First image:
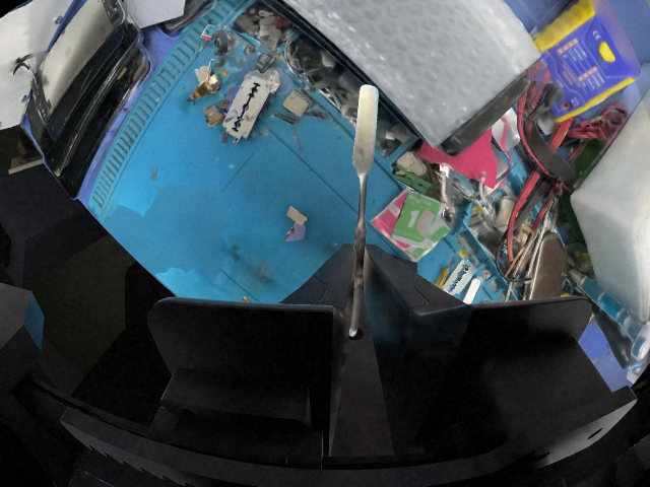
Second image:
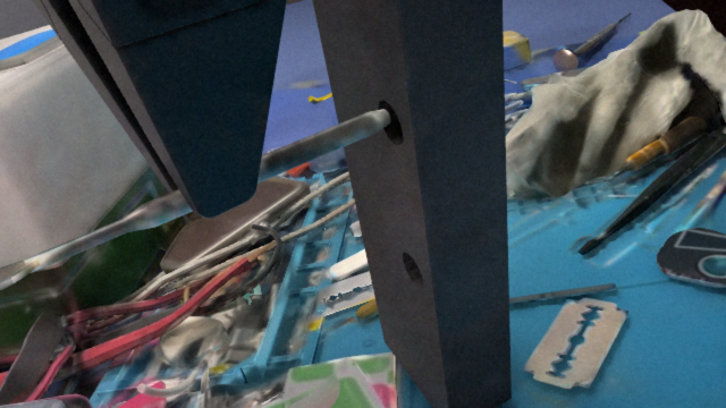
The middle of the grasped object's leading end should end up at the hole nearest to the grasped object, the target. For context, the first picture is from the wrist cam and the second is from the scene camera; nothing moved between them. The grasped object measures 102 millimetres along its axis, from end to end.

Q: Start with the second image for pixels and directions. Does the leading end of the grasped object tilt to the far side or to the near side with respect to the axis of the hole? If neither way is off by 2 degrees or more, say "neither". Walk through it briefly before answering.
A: If it were straight, the grasped object would be seen about 69° from end-on
It's seen about 57° from end-on
Its back end leans 69 - 57 = 12° to the near side, so its leading end points to the far side
Final answer: Far side

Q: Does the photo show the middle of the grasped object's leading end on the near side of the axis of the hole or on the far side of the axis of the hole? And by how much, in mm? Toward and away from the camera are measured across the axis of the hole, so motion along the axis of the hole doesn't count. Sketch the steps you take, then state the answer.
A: The second image: leading end at [385, 116], hole at [390, 123]
The first image: leading end at [352, 333], hole at [352, 332]
Let g be the gap along the axis, d the offset away from the second image's camera, and s the offset downward in the second image
s ≈ -1.7 mm
In the second image it looks 0.4 mm out along the axis: 0.94 g + 0.35 d = 0.4
In the first image it looks -0.2 mm across the axis (right is positive): 0.8 d - 0.59 s = -0.2
Solving: g = 1.0 mm, d = -1.5 mm
Final answer: Near side, 1.5 mm
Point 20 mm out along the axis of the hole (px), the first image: [365, 298]
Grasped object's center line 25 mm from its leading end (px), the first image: [356, 289]
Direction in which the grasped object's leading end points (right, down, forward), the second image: [0.78, -0.41, 0.47]
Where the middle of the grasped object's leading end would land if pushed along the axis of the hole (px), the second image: [389, 114]
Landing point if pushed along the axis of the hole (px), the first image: [351, 335]

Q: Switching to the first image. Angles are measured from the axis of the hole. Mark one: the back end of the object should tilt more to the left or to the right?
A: right

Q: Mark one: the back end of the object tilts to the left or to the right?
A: left

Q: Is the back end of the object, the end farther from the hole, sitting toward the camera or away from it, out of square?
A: Toward the camera

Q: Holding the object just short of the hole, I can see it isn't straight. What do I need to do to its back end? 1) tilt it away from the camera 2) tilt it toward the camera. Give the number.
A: 1
